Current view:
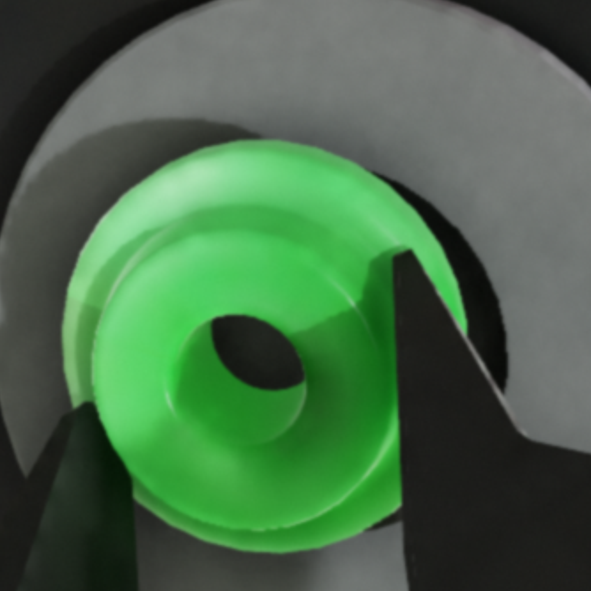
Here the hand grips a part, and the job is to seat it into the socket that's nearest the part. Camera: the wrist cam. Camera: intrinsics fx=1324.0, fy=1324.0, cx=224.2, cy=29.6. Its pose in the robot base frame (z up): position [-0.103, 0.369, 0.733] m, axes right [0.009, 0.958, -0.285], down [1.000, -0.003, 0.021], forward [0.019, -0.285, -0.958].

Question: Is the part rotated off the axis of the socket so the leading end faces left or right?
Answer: Left
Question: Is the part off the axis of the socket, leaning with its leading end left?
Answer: Yes
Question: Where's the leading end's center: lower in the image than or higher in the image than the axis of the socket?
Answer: Higher
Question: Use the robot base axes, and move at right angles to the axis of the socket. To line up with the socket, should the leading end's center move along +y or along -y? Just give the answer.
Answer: +y
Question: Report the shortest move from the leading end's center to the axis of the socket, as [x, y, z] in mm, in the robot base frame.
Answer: [4.7, 1.0, 0.0]
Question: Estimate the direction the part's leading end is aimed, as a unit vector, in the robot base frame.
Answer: [-0.05, -0.07, -1.00]
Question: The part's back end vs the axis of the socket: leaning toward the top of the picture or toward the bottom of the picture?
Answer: Down
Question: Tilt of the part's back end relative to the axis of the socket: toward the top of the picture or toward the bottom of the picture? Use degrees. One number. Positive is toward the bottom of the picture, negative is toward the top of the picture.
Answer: 3
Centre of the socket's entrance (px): [317, 347]
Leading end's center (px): [269, 332]
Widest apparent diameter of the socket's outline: 381 px
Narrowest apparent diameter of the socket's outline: 352 px
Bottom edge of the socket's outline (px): [317, 532]
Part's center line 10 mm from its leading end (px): [244, 370]
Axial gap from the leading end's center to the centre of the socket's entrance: 14.0 mm
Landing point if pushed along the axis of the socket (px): [306, 296]
